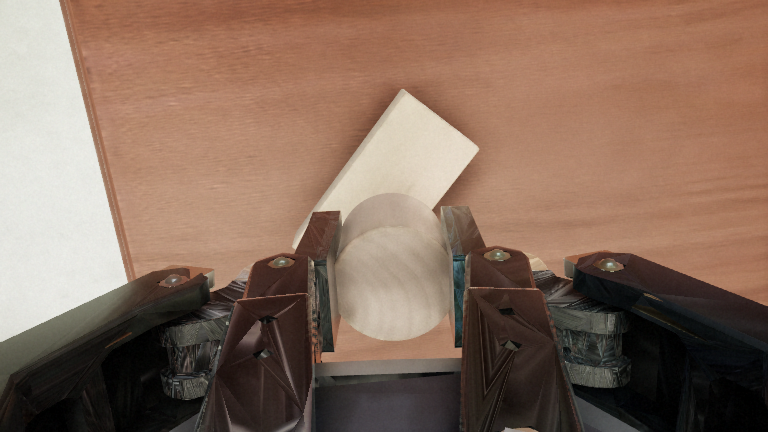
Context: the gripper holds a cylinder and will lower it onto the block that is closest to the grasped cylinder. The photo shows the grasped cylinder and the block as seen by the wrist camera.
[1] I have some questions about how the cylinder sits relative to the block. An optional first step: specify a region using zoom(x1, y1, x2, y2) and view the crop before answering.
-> zoom(200, 30, 580, 410)
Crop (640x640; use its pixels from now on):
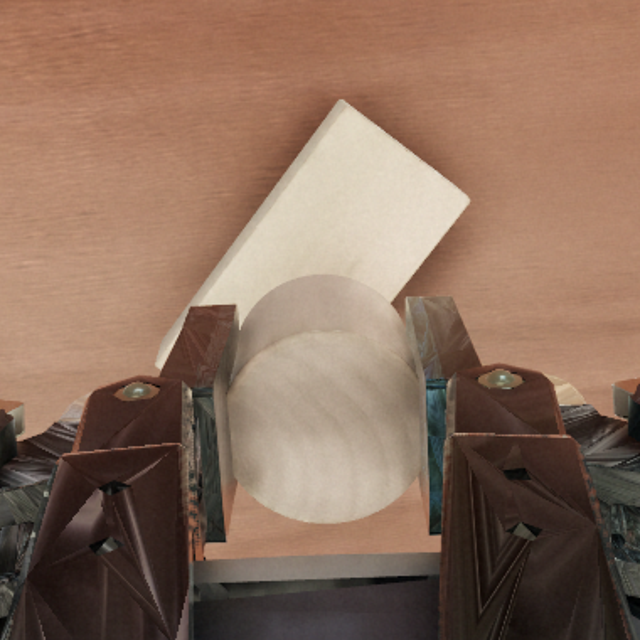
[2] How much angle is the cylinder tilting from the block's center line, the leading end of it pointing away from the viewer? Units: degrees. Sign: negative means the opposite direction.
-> 1
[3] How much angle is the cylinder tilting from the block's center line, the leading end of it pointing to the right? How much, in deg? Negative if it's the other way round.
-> 4
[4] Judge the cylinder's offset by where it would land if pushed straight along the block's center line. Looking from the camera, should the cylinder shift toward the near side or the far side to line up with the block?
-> Near side
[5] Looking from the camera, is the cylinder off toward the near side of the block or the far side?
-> Far side
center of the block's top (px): (311, 284)
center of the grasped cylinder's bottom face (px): (322, 357)
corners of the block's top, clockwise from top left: (347, 103), (474, 200), (278, 447), (152, 366)
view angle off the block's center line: 16 degrees
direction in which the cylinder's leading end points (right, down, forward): [0.01, -0.29, 0.96]
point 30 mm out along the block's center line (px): (323, 337)
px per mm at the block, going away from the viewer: 5.2
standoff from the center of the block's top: 22 mm
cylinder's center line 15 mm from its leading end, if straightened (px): (330, 391)
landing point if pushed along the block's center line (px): (313, 316)
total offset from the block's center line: 6 mm
